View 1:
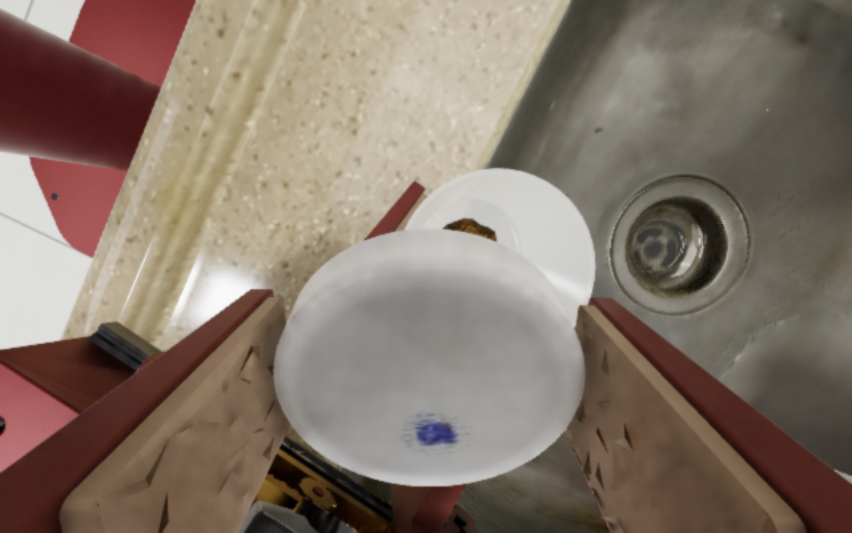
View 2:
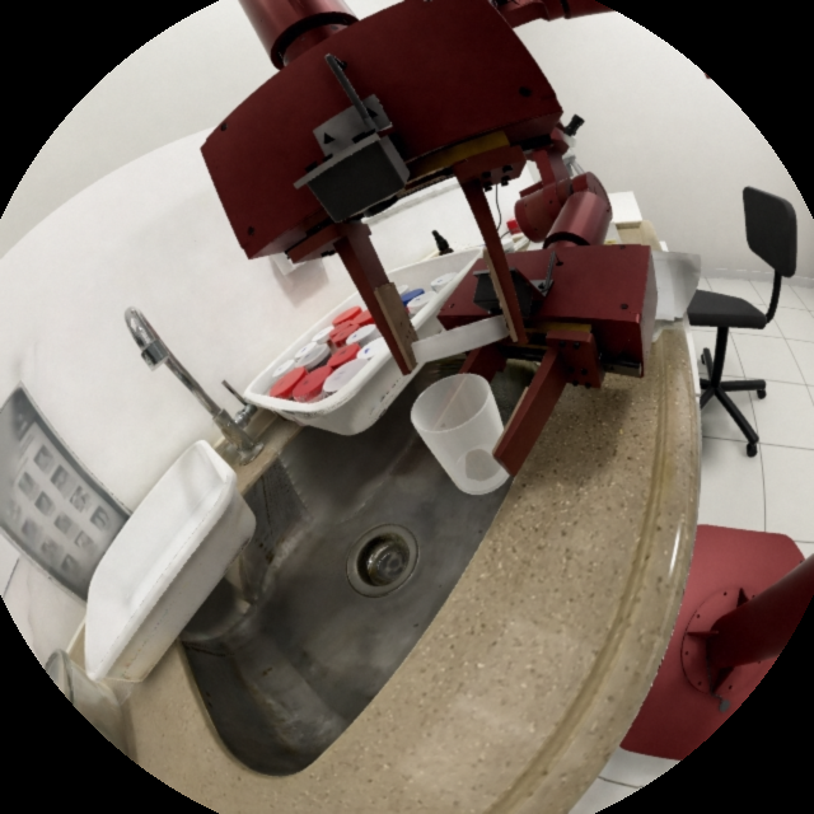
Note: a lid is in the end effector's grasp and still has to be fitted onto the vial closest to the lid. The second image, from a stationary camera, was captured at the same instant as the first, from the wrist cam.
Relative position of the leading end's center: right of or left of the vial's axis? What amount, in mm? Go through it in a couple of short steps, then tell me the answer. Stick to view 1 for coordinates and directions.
Leading end at (429, 353), vial at (496, 270)
Gap along the axis ≈ 18.2 mm
Pushed straight on, it lands at (428, 323)
Its miss has a component of 67.4 px left
Scale that way ≈ 5.03 px/mm
Offset = 67.4 / 5.03 = 13.4 mm
Answer: left, 13.4 mm
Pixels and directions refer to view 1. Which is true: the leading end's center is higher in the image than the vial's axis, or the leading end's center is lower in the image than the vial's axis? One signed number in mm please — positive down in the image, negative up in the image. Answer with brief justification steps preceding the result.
Leading end at (429, 353), vial at (496, 270)
Gap along the axis ≈ 18.2 mm
Pushed straight on, it lands at (428, 323)
Its miss has a component of 53.2 px down in the image
Scale that way ≈ 4.95 px/mm
Offset = 53.2 / 4.95 = 10.7 mm
Answer: 10.7
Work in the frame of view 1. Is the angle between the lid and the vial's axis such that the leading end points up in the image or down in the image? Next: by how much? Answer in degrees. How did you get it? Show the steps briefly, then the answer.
Leading end at (429, 353)
10 mm back along its center line: (428, 403)
If it were straight, that would be at (429, 377)
The difference has a component of 28.4 px down in the image
At about 7.08 px/mm, that's 28.4 / 7.08 = 4.0 mm
Its tail end leans asin(4.0 / 10) = 24° that way, so its leading end points up in the image
Answer: up, 24 degrees
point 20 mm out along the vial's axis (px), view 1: (518, 287)
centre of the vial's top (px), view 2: (448, 400)
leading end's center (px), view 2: (463, 347)
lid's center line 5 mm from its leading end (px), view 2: (459, 336)
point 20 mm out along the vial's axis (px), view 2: (431, 365)
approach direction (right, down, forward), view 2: [0.44, 0.72, 0.54]
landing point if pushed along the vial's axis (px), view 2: (476, 379)
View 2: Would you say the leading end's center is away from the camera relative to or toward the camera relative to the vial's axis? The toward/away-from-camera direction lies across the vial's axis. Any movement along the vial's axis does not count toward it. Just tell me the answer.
away
